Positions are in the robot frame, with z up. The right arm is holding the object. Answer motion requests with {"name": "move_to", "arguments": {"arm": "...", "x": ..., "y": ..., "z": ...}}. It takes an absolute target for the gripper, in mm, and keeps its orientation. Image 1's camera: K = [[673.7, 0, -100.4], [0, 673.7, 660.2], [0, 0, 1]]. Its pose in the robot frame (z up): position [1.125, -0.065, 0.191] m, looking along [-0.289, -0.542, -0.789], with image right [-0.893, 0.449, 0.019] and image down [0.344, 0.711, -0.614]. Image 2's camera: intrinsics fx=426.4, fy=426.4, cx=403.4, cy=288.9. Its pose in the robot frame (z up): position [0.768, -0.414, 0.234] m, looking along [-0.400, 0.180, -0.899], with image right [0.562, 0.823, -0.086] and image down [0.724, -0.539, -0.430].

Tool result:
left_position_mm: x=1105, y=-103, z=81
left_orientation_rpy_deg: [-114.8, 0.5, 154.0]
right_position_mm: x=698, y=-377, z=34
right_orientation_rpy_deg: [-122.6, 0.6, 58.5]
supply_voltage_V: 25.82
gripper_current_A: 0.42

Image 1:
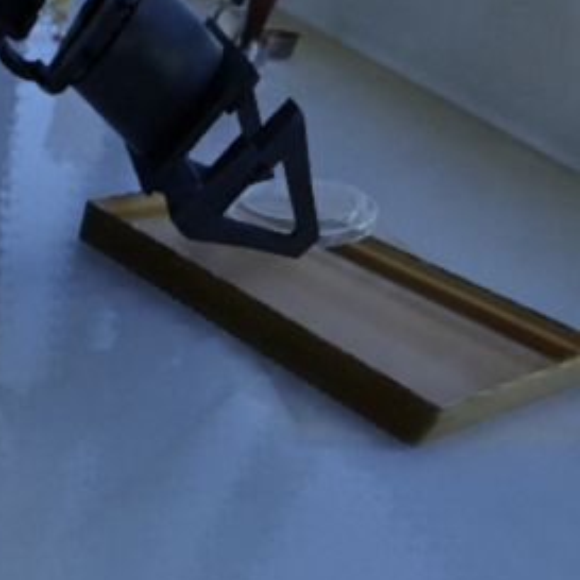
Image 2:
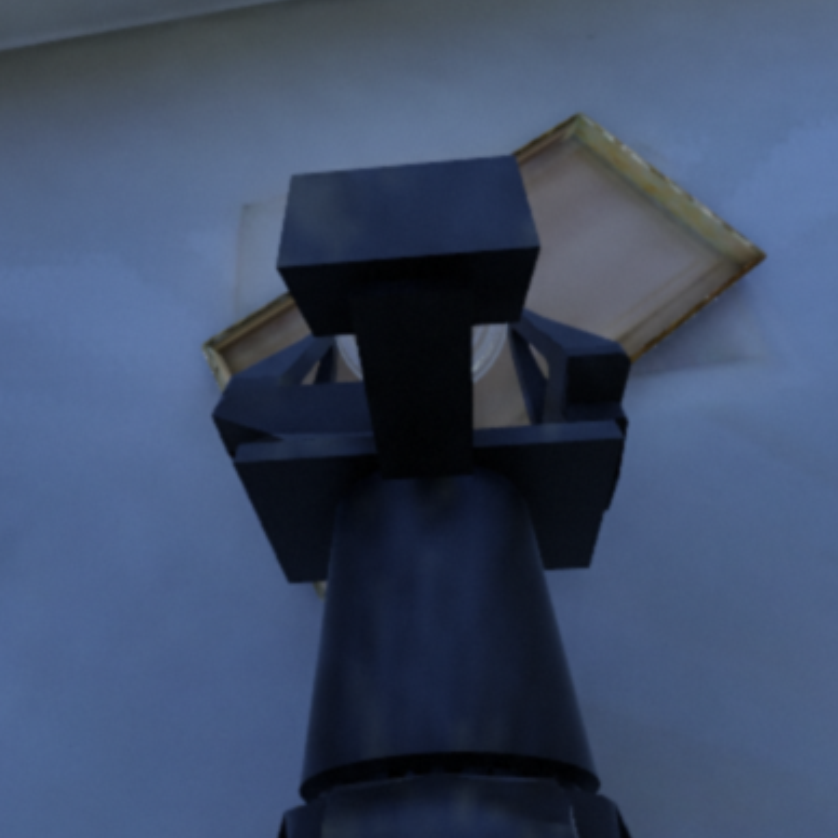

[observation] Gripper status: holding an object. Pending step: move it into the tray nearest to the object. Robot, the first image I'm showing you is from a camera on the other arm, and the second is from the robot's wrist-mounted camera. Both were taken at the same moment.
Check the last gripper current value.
0.42 A

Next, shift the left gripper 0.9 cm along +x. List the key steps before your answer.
Now at x=1105, y=-103, z=81
Move by x=9, y=0, z=0
x: 1105 + 9 = 1114
y: -103 + 0 = -103
z: 81 + 0 = 81
Answer: {"name": "move_to", "arguments": {"arm": "left", "x": 1114, "y": -103, "z": 81}}
